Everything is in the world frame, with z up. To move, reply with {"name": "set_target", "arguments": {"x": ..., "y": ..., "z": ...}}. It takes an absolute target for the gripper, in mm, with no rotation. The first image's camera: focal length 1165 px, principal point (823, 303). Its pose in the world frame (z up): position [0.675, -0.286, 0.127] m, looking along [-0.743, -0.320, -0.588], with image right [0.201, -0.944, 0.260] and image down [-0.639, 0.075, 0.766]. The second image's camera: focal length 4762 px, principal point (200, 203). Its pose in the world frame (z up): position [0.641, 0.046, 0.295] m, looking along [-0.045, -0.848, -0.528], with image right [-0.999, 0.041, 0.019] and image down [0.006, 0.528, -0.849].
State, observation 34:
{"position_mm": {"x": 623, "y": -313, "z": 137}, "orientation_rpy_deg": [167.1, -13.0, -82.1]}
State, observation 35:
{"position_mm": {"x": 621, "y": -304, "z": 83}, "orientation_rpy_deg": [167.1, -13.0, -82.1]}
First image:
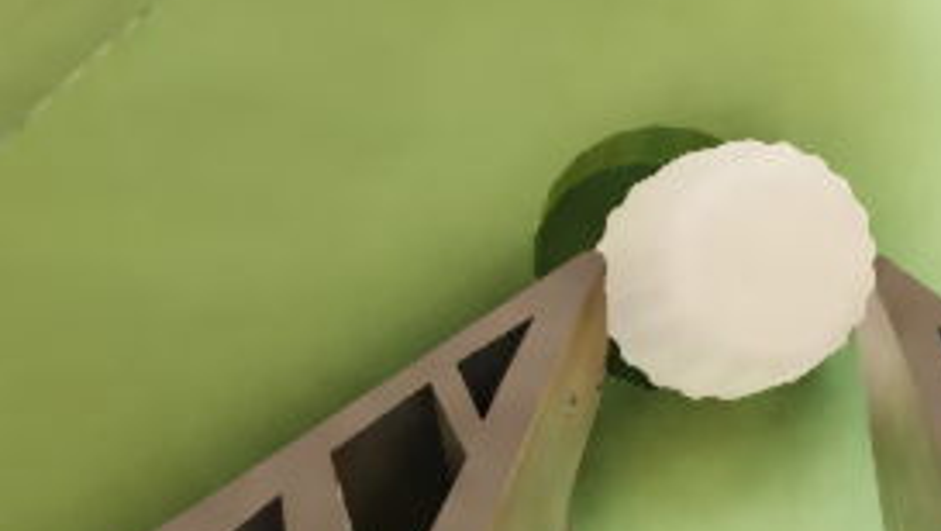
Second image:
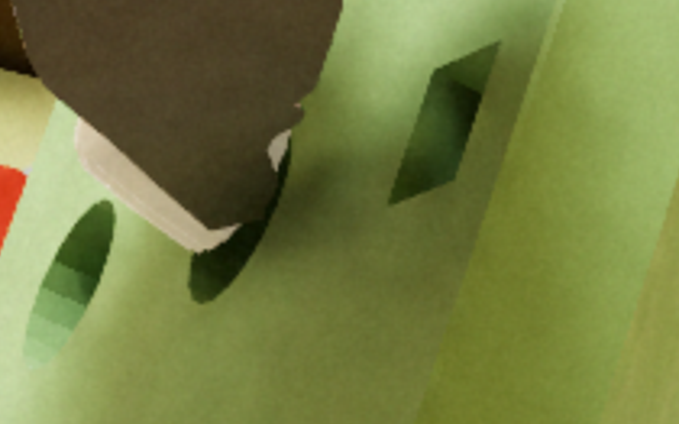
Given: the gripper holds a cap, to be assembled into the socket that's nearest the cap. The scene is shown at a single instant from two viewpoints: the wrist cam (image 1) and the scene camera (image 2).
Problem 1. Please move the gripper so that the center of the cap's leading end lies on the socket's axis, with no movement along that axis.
{"name": "set_target", "arguments": {"x": 622, "y": -302, "z": 81}}
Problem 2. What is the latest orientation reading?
[167.1, -13.0, -82.1]
